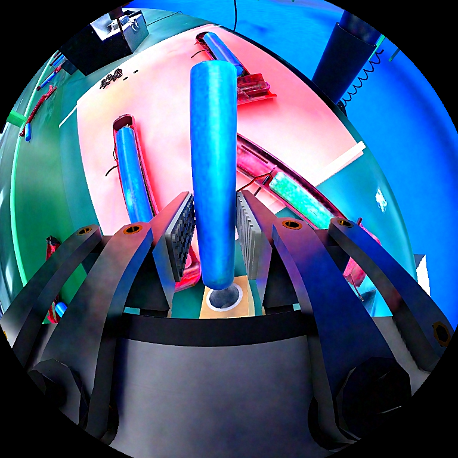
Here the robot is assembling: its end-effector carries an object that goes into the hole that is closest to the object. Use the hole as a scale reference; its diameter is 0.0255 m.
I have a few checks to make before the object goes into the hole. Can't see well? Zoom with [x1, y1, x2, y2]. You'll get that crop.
[120, 150, 300, 330]
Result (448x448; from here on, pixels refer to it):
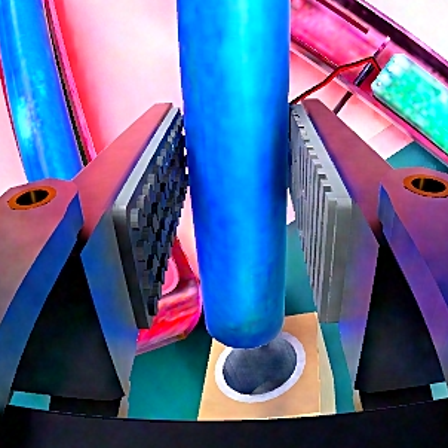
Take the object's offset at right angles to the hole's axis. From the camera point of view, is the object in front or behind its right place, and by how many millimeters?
Behind, 3.8 mm
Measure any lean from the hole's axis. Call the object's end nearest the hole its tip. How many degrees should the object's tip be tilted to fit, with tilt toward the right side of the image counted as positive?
13°
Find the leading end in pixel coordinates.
(245,323)
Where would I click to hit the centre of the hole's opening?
(259,363)
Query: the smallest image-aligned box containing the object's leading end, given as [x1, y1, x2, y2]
[207, 298, 282, 352]
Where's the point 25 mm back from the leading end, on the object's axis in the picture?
(241,260)
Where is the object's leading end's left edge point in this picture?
(208,332)
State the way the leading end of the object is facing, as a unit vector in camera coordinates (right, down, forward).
[0.00, 0.88, 0.48]
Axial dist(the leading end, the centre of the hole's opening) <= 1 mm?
no
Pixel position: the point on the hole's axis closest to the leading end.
(245,332)
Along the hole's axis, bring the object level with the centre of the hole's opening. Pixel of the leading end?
(258,355)
